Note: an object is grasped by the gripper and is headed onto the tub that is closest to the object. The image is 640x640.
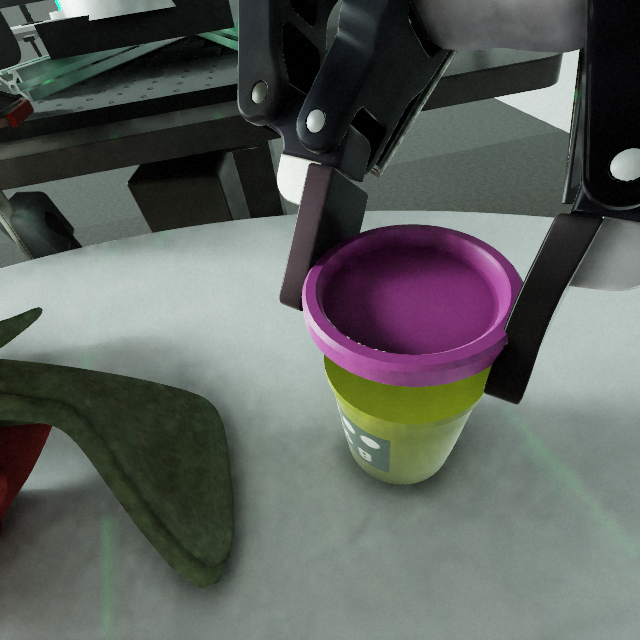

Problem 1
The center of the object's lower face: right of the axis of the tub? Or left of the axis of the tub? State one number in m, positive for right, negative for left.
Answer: 0.000
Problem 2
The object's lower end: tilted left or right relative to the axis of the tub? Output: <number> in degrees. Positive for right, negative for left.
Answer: -1
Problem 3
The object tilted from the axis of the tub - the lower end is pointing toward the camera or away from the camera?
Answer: away
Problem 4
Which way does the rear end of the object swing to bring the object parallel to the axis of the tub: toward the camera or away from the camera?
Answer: away
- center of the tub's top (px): (405, 350)
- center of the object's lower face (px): (406, 301)
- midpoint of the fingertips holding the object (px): (393, 350)
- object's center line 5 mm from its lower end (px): (407, 285)
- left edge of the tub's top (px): (323, 346)
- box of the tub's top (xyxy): [323, 296, 494, 424]
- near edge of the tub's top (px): (402, 424)
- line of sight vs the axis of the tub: 41 degrees
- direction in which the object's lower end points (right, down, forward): [0.12, 0.70, 0.71]
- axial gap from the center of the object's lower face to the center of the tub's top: 0.020 m
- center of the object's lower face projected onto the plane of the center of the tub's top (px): (404, 356)
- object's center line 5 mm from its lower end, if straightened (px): (407, 285)
